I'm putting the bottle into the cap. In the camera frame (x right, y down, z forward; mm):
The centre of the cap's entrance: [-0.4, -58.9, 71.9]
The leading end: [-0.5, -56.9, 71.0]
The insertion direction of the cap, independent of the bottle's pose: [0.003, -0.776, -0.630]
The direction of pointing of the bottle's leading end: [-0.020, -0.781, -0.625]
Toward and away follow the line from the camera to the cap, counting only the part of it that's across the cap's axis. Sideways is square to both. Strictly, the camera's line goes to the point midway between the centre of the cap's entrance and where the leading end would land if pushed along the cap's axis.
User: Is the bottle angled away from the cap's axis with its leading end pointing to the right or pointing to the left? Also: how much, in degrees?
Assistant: 1° left
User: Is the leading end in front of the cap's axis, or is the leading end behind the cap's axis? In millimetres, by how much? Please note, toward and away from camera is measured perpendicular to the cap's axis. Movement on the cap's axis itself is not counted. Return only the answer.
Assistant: 1.9 mm in front
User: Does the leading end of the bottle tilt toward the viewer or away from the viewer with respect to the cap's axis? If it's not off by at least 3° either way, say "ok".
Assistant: ok
